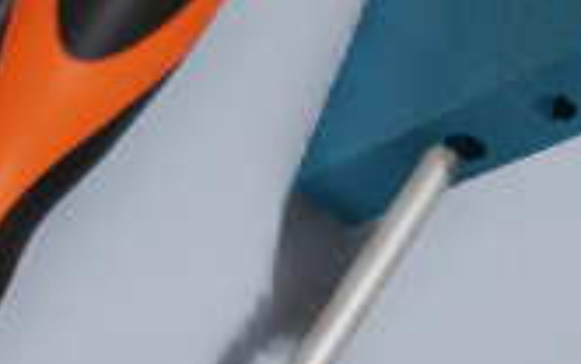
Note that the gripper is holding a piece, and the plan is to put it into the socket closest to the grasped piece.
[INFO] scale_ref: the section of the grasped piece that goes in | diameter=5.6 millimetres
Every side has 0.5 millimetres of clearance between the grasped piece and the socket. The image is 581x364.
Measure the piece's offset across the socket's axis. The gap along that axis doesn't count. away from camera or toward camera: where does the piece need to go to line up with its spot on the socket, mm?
away from camera, 2.9 mm
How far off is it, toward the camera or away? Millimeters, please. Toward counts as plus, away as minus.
+2.9 mm
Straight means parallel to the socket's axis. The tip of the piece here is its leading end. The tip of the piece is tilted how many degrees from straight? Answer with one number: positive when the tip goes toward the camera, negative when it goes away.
-14°
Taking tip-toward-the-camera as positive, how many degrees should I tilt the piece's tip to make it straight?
14 degrees
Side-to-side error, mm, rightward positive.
-2.5 mm
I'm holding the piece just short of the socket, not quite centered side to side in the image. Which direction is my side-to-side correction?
Rightward.
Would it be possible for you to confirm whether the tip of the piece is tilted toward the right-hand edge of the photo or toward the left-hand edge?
It is tilted toward the right-hand edge.
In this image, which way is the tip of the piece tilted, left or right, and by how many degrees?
Right, 9 degrees
